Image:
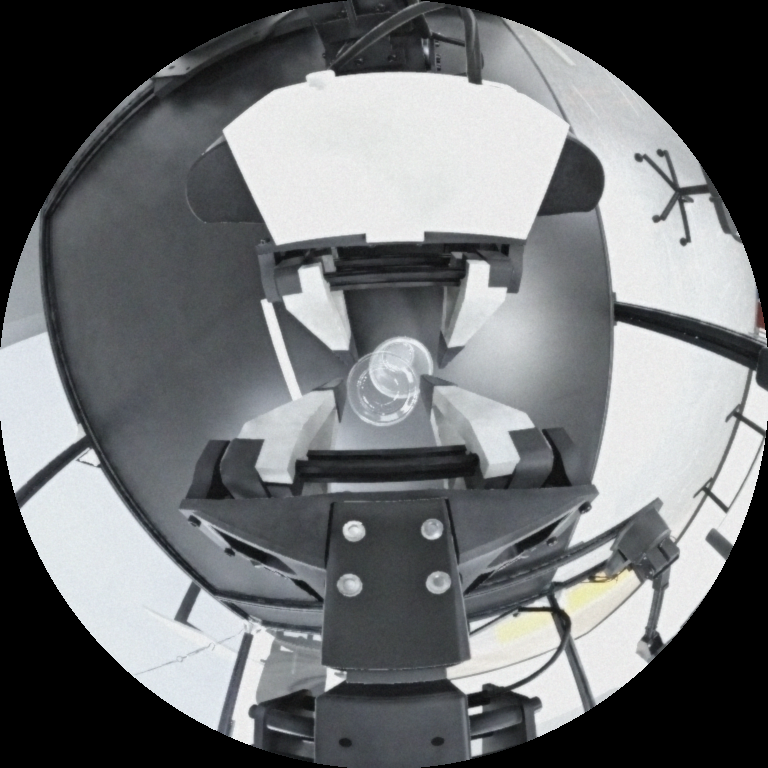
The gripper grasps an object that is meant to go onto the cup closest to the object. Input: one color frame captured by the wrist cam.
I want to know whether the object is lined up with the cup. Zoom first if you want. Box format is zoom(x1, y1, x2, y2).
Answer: zoom(300, 280, 470, 450)
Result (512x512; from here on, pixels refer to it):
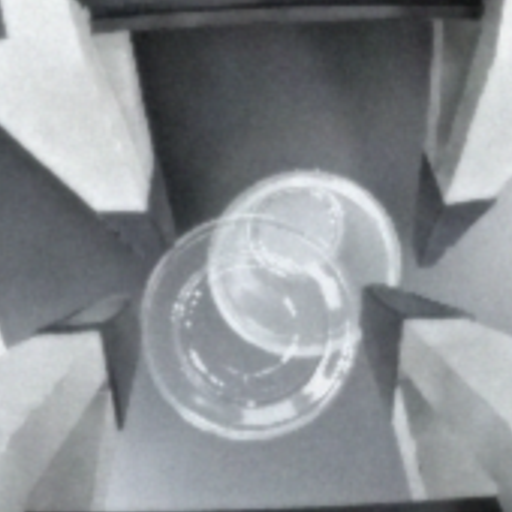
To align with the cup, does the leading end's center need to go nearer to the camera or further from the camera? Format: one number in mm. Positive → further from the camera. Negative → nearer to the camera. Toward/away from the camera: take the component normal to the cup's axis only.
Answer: -7.5
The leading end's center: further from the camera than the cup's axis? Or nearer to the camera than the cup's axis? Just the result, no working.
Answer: Further
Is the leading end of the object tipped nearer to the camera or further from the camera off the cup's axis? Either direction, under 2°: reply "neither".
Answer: Further
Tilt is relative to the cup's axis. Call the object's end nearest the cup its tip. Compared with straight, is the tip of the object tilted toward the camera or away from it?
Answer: The tip is tilted 18° away from the camera.
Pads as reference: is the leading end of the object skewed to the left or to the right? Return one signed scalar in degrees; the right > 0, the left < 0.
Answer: 0
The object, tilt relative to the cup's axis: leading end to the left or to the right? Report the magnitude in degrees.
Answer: Left, 2°
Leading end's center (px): [250, 327]
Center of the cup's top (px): [305, 268]
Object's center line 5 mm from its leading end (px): [250, 328]
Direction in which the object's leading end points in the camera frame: [0.00, -0.03, 1.00]
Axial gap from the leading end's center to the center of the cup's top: 13.3 mm
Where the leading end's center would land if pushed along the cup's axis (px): [250, 306]
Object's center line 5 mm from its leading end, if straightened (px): [250, 336]
